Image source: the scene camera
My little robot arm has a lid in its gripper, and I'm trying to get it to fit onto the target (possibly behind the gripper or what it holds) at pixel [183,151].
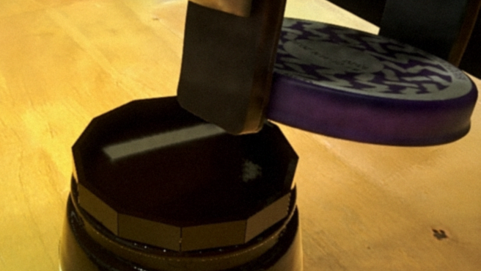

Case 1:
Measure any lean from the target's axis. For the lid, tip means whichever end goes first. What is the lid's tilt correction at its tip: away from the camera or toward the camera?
The tip needs 12° away from the camera.

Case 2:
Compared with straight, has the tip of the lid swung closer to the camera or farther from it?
closer

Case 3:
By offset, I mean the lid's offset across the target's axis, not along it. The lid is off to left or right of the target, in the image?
Right

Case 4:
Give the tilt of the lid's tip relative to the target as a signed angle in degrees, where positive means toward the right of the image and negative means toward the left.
-7°

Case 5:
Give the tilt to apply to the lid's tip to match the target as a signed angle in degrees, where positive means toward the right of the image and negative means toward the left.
+7°
